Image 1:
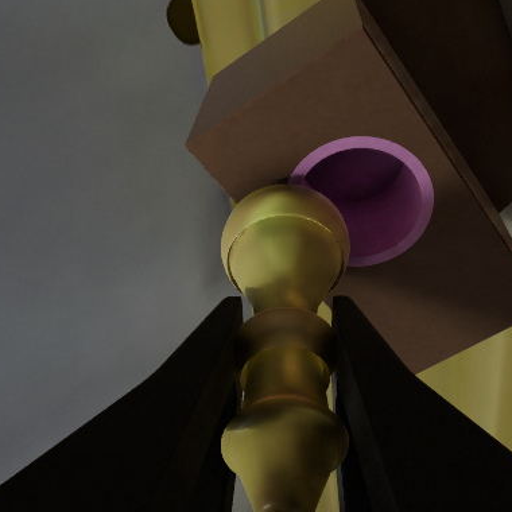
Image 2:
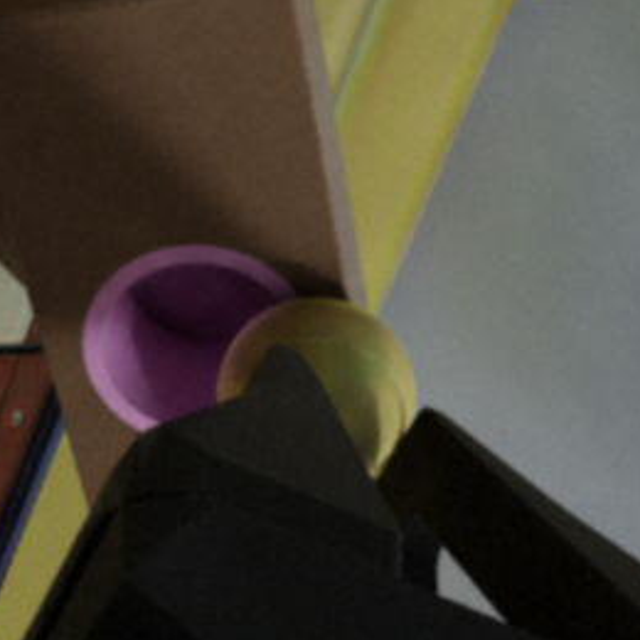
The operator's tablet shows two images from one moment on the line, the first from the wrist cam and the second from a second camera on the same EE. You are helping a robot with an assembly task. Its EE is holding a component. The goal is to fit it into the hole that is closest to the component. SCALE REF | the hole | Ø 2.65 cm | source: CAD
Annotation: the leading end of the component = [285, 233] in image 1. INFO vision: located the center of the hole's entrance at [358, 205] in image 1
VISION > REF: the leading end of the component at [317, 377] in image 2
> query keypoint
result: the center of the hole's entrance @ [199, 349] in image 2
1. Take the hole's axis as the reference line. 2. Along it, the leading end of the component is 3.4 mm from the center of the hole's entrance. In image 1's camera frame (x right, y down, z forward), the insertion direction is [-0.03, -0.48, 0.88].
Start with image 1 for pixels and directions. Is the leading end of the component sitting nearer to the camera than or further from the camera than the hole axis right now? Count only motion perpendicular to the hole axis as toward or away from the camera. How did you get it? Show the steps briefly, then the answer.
Image 1: leading end at [285, 233], hole at [358, 205]
Image 2: leading end at [317, 377], hole at [199, 349]
Let g be the gap along the axis, d the offset away from image 1's camera, and s the offset to the right in image 1
s ≈ -15.5 mm
In image 1 it looks 3.7 mm out along the axis: 0.51 g + 0.85 d + 0.1 s = 3.7
In image 2 it looks 1.5 mm out along the axis: 0.51 g - 0.83 d - 0.21 s = 1.5
Solving: g = 3.3 mm, d = 4.2 mm
Answer: further
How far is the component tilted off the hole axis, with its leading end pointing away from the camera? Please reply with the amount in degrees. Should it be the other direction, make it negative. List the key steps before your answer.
If it were straight, the component would be seen about 33° from end-on
It's seen about 34° from end-on
Its back end leans 34 - 33 = 1° further from the camera, so its leading end points nearer to the camera
Answer: -1
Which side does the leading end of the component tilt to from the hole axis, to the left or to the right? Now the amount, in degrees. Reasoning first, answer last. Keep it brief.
Leading end at [285, 233]
50 mm back along its center line: [285, 437]
If it were straight, that would be at [275, 432]
The difference has a component of 9.5 px to the right
At about 7.26 px/mm, that's 9.5 / 7.26 = 1.3 mm
Its back end leans asin(1.3 / 50) = 1° that way, so its leading end points to the left
Answer: 1° left
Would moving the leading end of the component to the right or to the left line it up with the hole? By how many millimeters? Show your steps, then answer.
Leading end at [285, 233], hole at [358, 205]
Gap along the axis ≈ 3.4 mm
Pushed straight in, it lands at [286, 225]
Its miss has a component of 73.2 px to the left
Scale that way ≈ 4.72 px/mm
Offset = 73.2 / 4.72 = 15.5 mm
Answer: 15.5 mm right
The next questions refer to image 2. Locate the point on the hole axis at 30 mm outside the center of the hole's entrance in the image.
[181, 479]
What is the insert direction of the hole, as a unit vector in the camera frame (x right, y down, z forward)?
[0.07, -0.46, 0.88]
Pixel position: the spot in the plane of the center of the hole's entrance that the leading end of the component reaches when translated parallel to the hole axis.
[317, 364]
